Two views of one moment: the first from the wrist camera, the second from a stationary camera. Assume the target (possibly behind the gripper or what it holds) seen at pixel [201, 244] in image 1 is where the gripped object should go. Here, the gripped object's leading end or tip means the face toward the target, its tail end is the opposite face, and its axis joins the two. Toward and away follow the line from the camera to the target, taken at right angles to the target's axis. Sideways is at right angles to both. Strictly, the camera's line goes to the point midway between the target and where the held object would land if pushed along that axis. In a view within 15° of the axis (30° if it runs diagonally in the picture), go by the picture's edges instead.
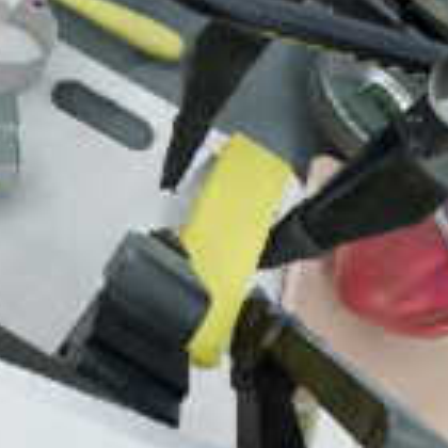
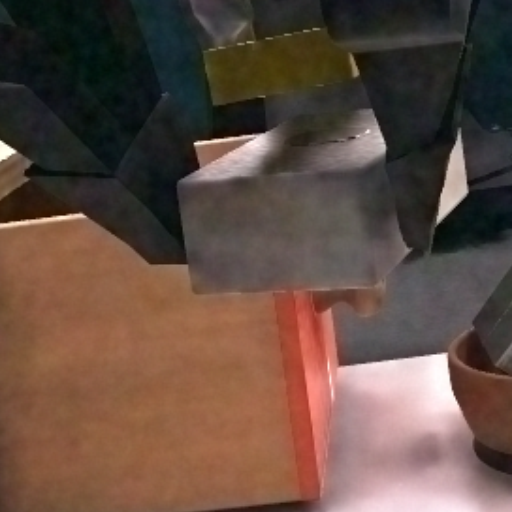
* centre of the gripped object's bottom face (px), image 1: x=215, y=244
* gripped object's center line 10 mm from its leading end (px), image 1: x=228, y=237
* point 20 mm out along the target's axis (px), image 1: x=226, y=223
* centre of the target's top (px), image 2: x=323, y=135
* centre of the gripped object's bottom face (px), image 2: x=308, y=82
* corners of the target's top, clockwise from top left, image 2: x=160, y=182, x=295, y=112, x=457, y=97, x=360, y=166
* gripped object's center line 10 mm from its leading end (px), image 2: x=299, y=33
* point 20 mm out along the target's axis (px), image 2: x=308, y=35
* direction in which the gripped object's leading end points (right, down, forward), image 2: [0.19, 0.98, 0.00]
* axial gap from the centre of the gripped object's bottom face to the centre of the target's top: 10 mm
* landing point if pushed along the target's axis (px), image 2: x=316, y=133
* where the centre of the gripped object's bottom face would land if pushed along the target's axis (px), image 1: x=202, y=254
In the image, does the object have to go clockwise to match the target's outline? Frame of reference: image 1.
Yes.
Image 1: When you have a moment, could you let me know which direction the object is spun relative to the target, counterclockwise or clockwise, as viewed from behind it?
Counterclockwise
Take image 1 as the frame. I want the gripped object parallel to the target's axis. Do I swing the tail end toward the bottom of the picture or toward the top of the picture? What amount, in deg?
up, 5°
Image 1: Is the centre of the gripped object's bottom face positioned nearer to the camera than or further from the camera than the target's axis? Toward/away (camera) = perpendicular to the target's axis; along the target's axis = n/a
nearer
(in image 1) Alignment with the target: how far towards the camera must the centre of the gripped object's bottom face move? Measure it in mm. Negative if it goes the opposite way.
-2
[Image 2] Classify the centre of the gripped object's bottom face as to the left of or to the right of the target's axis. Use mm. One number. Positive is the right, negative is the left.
-1
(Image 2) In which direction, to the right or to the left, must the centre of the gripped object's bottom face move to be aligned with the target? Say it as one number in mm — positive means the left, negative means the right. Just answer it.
-1
